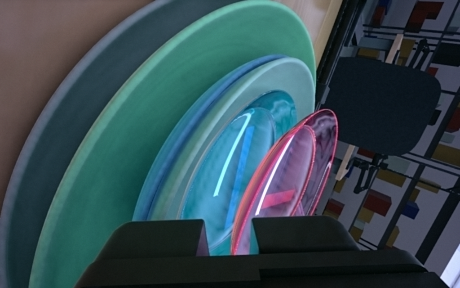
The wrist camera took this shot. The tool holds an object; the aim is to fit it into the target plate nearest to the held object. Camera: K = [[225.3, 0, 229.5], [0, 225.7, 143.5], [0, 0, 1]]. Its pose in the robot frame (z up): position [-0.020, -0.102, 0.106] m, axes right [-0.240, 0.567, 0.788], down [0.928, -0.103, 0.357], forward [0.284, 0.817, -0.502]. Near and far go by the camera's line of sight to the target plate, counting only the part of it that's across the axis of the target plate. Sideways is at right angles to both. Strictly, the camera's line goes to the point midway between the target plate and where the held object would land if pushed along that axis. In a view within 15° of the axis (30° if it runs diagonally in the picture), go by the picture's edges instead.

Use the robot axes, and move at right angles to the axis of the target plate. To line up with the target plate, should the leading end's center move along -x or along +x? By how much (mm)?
4.6 mm -x

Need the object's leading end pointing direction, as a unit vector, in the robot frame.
[0.03, 0.08, -1.00]

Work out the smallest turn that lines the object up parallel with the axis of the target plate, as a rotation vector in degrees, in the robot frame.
[-5, 2, 0]

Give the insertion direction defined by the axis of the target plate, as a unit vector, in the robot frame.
[0.00, 0.00, -1.00]

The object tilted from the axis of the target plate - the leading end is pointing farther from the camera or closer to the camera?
farther

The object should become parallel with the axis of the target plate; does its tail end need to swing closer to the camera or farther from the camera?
farther

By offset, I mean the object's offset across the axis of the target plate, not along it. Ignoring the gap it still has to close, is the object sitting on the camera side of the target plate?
No

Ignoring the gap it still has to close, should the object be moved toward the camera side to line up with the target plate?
Yes
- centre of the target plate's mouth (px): (258, 197)
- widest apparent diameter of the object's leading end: 159 px
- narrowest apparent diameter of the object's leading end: 54 px
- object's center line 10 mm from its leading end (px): (290, 201)
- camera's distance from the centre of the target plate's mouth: 17.6 cm
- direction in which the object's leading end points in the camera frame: [-0.75, -0.34, 0.57]
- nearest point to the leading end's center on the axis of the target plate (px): (266, 201)
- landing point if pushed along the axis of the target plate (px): (271, 191)
